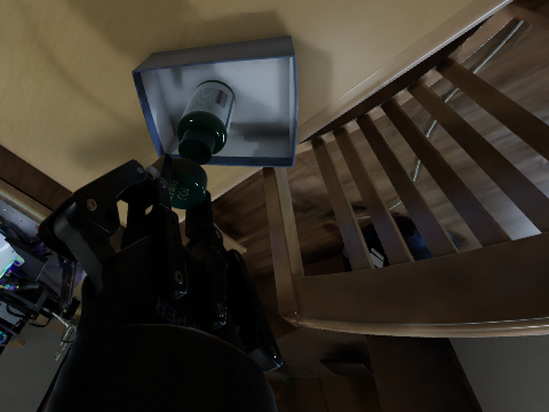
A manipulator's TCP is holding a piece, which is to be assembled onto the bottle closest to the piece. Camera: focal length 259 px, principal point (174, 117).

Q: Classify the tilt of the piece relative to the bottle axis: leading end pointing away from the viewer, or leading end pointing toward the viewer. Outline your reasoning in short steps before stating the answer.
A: If it were straight, the piece would be seen about 49° from end-on
It's seen about 45° from end-on
Its rear end leans 49 - 45 = 4° toward the viewer, so its leading end points away from the viewer
Answer: away

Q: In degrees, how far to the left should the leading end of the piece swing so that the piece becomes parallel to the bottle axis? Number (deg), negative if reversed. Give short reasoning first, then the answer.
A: Leading end at (183, 176)
10 mm back along its center line: (181, 185)
If it were straight, that would be at (180, 185)
The difference has a component of 0.8 px to the right
At about 1.28 px/mm, that's 0.8 / 1.28 = 0.6 mm
Its rear end leans asin(0.6 / 10) = 3° that way, so its leading end points to the left
Answer: -3

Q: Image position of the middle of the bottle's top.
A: (194, 152)

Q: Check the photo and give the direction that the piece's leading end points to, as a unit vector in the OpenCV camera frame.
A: [0.22, -0.51, 0.83]

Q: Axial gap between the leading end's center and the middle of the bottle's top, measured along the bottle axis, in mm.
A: 30.3 mm

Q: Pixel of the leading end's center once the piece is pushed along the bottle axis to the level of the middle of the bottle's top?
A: (192, 152)
